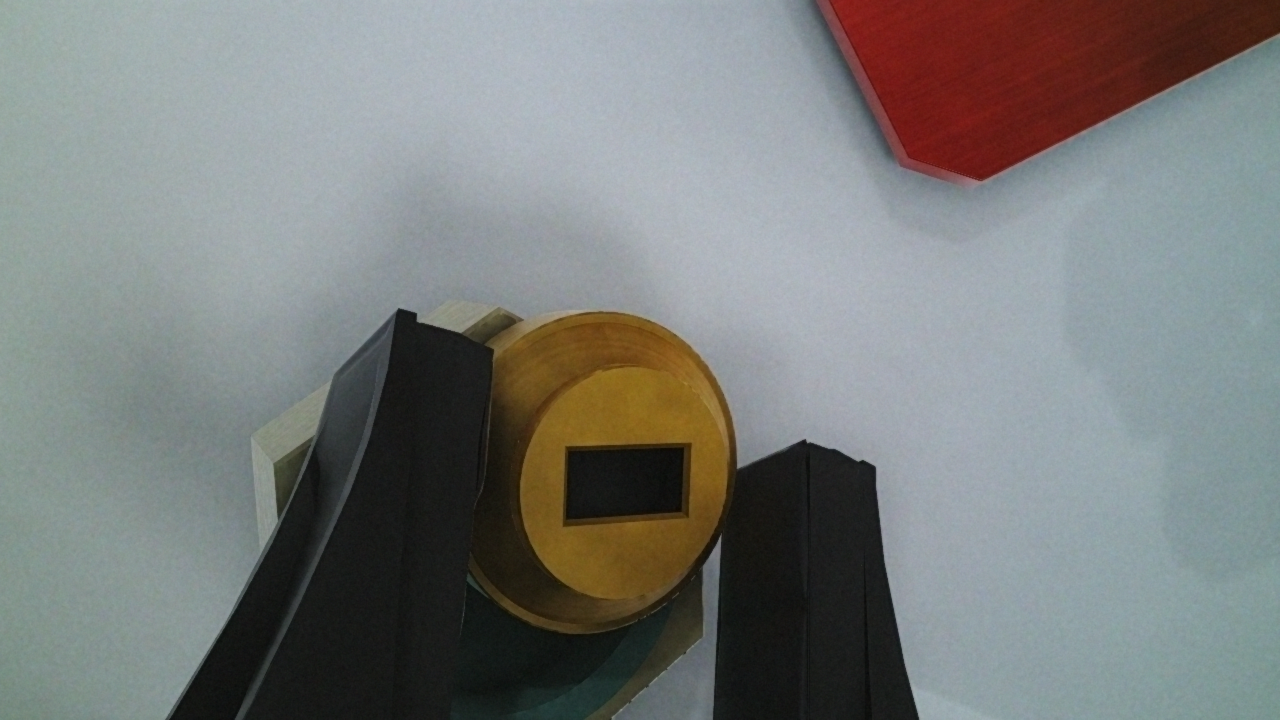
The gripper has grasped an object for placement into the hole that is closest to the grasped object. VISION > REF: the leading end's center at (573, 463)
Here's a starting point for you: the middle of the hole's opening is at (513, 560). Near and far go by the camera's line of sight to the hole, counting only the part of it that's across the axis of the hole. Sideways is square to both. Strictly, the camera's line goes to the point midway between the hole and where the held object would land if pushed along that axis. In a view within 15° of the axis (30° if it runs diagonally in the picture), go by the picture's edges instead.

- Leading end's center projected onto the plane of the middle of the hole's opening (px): (567, 461)
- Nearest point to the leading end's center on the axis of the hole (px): (518, 563)
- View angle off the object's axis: 26°
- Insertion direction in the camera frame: [-0.45, -0.10, 0.89]
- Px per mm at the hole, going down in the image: 7.3
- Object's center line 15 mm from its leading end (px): (621, 480)
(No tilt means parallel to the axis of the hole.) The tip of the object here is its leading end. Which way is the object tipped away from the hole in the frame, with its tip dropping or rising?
dropping
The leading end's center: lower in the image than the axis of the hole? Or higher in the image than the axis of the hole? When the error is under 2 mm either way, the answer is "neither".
Higher
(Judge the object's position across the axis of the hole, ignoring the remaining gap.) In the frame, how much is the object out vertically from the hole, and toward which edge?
15.6 mm, toward the top edge
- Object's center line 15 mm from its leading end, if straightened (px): (619, 485)
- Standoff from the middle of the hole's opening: 1.9 mm
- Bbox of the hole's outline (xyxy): [353, 403, 654, 715]
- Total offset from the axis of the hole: 15.7 mm
